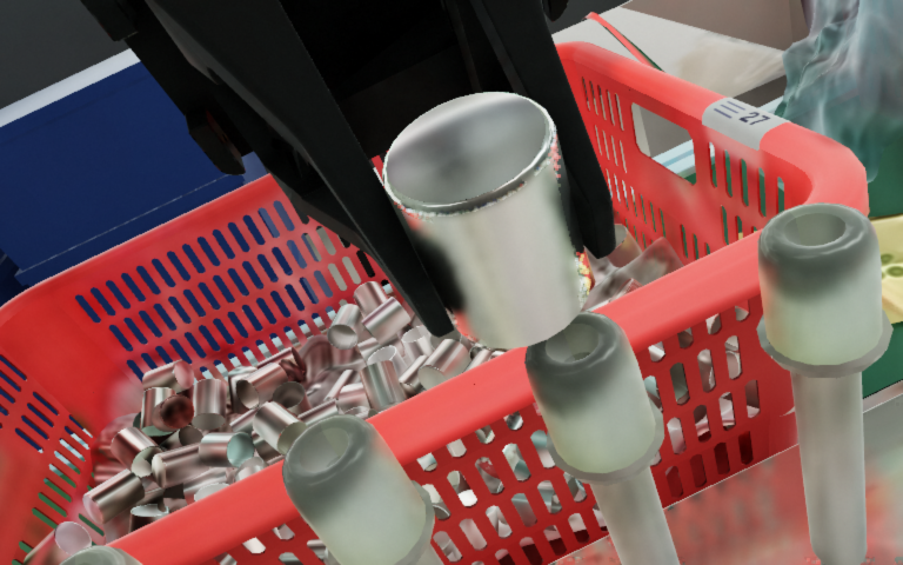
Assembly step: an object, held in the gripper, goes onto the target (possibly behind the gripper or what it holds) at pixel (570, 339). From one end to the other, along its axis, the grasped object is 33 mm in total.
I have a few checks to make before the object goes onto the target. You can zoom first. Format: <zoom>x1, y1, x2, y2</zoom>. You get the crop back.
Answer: <zoom>240, 10, 730, 500</zoom>
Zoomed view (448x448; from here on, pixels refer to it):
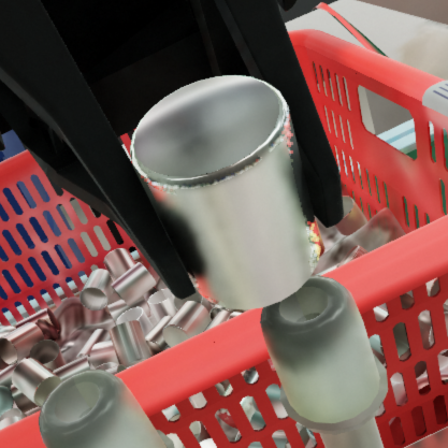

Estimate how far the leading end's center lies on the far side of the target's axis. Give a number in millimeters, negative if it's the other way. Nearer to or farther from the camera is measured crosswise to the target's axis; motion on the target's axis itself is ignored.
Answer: -0.3

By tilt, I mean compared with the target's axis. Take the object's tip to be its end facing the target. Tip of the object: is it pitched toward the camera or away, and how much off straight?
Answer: Away, 14°

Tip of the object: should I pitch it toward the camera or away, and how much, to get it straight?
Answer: Toward, 14°

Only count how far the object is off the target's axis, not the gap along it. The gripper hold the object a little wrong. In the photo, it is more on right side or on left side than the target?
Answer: Left side

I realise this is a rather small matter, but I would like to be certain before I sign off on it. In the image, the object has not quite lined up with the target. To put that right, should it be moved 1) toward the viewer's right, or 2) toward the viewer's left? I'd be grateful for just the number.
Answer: 1
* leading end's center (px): (253, 253)
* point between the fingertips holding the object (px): (256, 242)
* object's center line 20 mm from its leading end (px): (225, 179)
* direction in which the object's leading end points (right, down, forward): [0.30, 0.63, 0.72]
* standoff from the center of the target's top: 15.5 mm
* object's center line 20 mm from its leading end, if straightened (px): (217, 165)
